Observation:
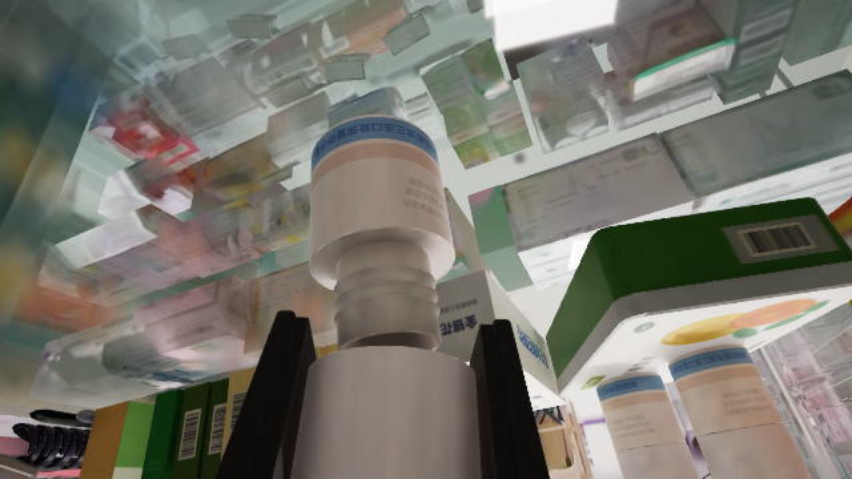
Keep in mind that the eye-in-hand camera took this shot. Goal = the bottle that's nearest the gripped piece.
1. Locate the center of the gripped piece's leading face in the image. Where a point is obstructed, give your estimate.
(392, 376)

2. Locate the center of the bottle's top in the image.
(390, 348)

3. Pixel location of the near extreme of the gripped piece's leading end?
(391, 345)

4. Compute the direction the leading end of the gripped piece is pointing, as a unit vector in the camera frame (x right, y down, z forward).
[0.01, -0.82, 0.58]

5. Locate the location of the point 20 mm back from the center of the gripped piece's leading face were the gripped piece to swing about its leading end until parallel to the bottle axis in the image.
(400, 468)

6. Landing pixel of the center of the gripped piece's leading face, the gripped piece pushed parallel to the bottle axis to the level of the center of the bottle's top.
(390, 348)

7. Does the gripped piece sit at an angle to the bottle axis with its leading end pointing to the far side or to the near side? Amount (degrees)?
Far side, 4°

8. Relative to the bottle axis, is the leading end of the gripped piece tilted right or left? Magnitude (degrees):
Right, 8°

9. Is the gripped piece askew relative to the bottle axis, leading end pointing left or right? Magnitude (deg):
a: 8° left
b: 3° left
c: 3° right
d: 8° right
d
